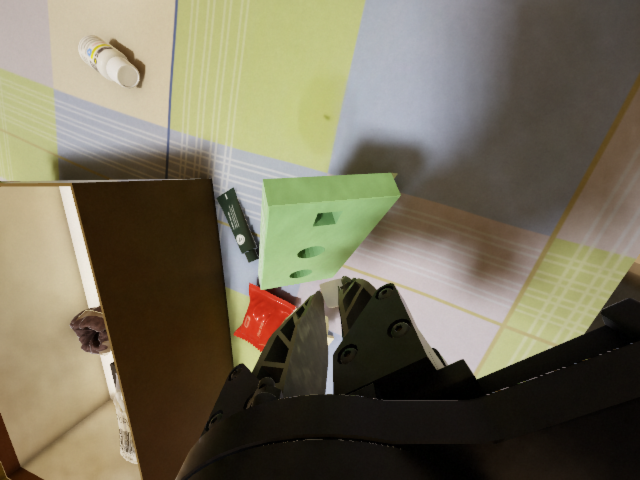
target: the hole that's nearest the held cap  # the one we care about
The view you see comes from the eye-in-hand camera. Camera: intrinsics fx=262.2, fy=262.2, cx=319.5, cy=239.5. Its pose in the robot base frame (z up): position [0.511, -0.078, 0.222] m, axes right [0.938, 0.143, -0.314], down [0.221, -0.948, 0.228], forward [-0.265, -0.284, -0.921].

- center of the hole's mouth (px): x=311, y=252
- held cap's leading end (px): x=332, y=281
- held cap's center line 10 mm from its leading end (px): x=336, y=299
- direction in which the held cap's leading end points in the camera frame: [-0.24, -0.93, 0.26]
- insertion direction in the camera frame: [-0.24, -0.89, 0.39]
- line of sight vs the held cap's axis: 84 degrees
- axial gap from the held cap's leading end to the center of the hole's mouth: 21.4 mm
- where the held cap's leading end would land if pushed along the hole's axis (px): x=323, y=248
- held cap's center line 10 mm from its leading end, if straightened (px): x=336, y=298

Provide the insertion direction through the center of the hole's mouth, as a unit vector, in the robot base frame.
[-0.52, 0.70, -0.49]

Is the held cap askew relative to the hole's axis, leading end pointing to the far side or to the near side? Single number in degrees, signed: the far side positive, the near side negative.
-8

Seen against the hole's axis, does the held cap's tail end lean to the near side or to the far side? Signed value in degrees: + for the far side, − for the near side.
8

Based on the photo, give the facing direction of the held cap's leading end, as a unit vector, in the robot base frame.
[-0.50, 0.78, -0.38]

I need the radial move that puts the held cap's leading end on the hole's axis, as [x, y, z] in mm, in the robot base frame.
[-6.7, -4.1, 1.3]

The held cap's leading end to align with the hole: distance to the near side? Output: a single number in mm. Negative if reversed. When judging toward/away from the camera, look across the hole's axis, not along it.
-2.1

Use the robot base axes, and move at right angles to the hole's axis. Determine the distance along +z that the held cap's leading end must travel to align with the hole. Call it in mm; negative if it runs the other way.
1.3
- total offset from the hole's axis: 8.0 mm
